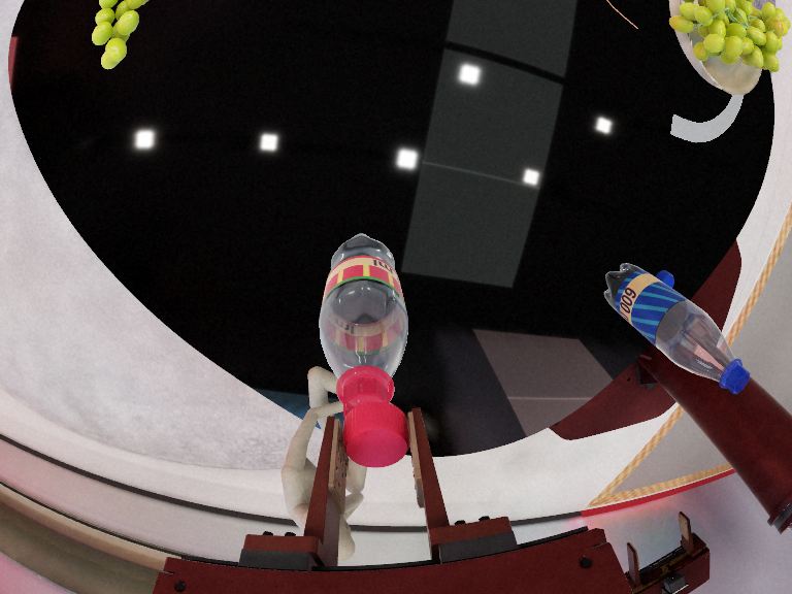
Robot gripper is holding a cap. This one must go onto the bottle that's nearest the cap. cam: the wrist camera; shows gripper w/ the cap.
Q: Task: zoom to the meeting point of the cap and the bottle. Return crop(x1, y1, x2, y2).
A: crop(320, 340, 450, 470)
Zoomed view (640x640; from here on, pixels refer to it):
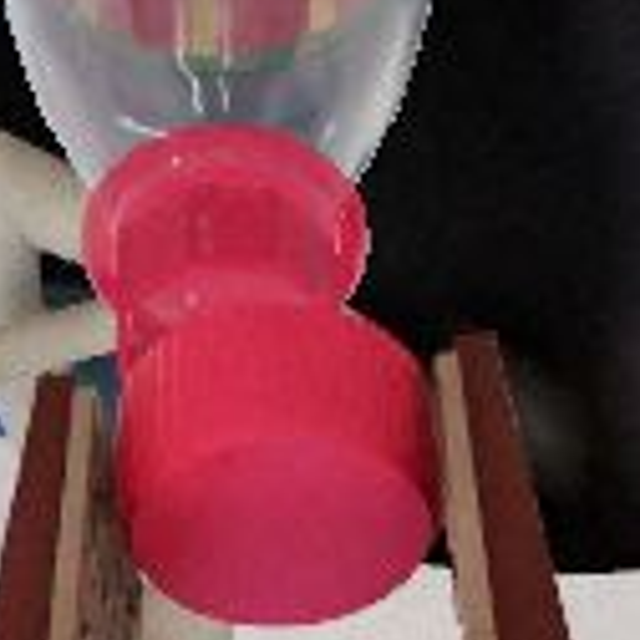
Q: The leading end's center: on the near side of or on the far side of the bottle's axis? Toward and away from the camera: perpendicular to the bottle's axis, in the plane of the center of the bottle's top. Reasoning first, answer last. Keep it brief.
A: Leading end at (275, 414), bottle at (228, 345)
Gap along the axis ≈ 14.0 mm
Pushed straight on, it lands at (269, 319)
Its miss has a component of 23.8 px to the near side
Scale that way ≈ 7.06 px/mm
Offset = 23.8 / 7.06 = 3.4 mm
Answer: near side
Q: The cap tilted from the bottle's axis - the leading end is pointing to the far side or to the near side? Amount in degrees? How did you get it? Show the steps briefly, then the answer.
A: If it were straight, the cap would be seen about 45° from end-on
It's seen about 46° from end-on
Its back end leans 46 - 45 = 1° to the far side, so its leading end points to the near side
Answer: 1° to the near side
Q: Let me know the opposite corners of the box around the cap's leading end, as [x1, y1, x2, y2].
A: [118, 301, 431, 515]
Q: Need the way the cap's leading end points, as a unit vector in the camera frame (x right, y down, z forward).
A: [-0.08, -0.45, 0.89]
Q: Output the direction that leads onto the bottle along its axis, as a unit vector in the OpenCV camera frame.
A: [-0.09, -0.43, 0.90]
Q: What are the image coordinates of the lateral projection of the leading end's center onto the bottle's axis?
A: (231, 440)
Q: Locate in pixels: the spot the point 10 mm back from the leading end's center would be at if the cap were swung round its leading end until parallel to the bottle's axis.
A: (279, 489)
